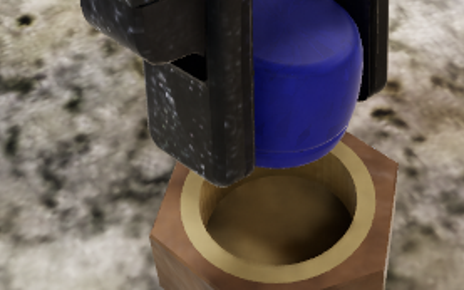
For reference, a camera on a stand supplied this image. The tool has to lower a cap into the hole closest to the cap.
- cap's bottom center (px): (267, 114)
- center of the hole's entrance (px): (277, 197)
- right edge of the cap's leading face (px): (344, 119)
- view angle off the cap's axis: 47 deg
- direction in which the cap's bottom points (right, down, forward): [-0.13, 0.79, 0.60]
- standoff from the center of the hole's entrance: 24.0 mm
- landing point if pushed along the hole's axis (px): (272, 192)
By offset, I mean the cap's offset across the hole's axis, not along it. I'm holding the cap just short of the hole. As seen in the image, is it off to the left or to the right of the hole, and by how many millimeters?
To the left, 1.1 mm
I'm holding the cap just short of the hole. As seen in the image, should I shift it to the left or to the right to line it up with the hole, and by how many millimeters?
To the right, 1.1 mm
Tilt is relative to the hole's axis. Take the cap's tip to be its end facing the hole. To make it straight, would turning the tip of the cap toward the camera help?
No
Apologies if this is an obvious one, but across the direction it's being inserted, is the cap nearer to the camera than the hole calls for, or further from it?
further
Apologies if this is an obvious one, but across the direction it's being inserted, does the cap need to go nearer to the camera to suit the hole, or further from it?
nearer
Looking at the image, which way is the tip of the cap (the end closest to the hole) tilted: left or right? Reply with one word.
left
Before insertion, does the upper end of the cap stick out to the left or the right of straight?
right
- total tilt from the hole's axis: 10 deg
